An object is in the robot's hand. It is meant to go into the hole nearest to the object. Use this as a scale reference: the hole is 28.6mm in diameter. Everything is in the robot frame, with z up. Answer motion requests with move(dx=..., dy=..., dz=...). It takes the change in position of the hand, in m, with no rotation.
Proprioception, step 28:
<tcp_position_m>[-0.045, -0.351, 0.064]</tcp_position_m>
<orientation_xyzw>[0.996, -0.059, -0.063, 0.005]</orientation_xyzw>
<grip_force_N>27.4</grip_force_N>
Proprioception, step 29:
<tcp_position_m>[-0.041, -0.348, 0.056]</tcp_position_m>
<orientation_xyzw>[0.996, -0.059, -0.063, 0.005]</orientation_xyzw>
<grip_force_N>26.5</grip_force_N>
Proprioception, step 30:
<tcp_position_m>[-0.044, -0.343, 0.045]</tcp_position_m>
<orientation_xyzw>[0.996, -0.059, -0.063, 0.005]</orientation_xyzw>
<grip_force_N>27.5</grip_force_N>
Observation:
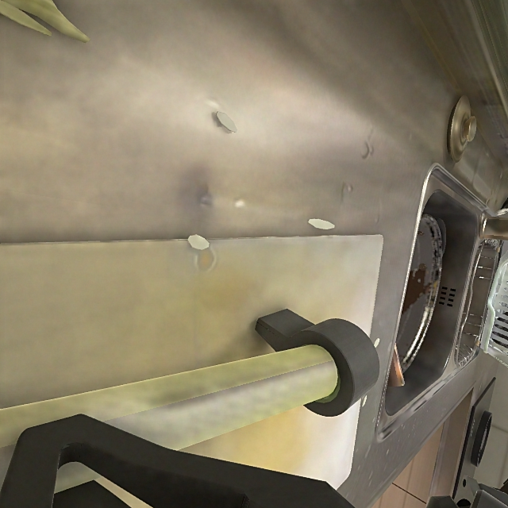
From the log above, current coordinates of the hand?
[-0.044, -0.343, 0.045]

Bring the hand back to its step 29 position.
move(dx=0.003, dy=-0.005, dz=0.011)
